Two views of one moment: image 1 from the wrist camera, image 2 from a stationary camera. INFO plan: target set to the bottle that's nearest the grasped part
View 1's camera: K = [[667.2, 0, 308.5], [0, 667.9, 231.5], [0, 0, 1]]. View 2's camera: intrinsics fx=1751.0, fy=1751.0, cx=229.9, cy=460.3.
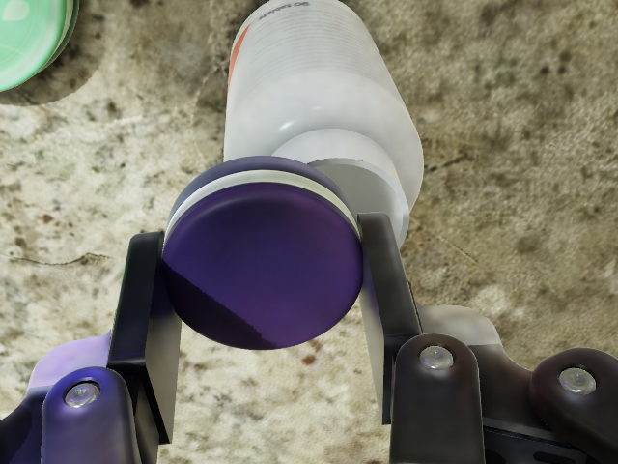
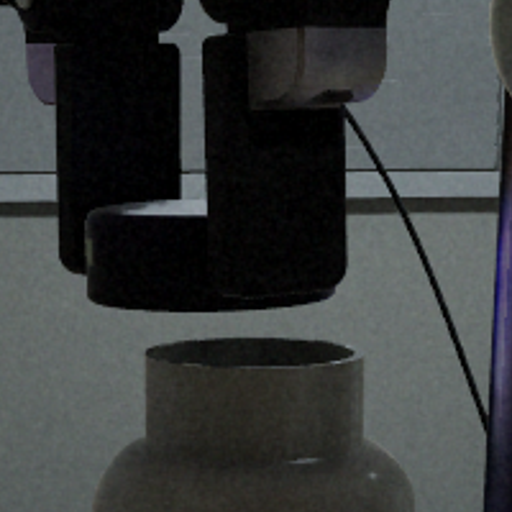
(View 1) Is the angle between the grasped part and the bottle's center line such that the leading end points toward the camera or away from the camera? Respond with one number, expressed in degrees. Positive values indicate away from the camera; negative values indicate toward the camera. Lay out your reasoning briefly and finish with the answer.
If it were straight, the grasped part would be seen about 34° from end-on
It's seen about 36° from end-on
Its rear end leans 36 - 34 = 2° away from the camera, so its leading end points toward the camera
=> -2
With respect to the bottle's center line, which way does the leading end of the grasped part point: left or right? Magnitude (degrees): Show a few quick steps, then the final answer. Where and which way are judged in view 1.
Leading end at [262, 237]
10 mm back along its center line: [263, 267]
If it were straight, that would be at [263, 266]
The difference has a component of 0.2 px left
At about 5.03 px/mm, that's 0.2 / 5.03 = 0.0 mm
Its rear end leans asin(0.0 / 10) = 0° that way
=> 0°
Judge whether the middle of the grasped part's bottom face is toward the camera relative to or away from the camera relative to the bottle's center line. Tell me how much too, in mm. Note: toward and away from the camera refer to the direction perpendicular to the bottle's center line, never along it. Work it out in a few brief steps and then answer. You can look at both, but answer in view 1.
View 1: leading end at [262, 237], bottle at [333, 225]
View 2: leading end at [211, 296], bottle at [254, 352]
Let g be the gap along the axis, d the offset away from view 1's camera, and s the offset to the right in view 1
s ≈ -15.6 mm
In view 1 it looks -0.3 mm out along the axis: 0.56 g + 0.83 d + 0.08 s = -0.3
In view 2 it looks 8.9 mm out along the axis: 0.99 g - 0.09 d - 0.11 s = 8.9
Solving: g = 6.9 mm, d = -3.5 mm
=> Toward, 3.5 mm
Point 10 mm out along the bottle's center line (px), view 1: [339, 251]
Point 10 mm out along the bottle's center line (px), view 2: [254, 287]
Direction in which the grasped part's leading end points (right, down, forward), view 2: [0.02, 0.98, 0.21]
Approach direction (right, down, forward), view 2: [0.00, 0.98, 0.20]
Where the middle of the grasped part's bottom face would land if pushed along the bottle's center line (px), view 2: [211, 339]
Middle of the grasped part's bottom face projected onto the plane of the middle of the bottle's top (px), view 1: [262, 220]
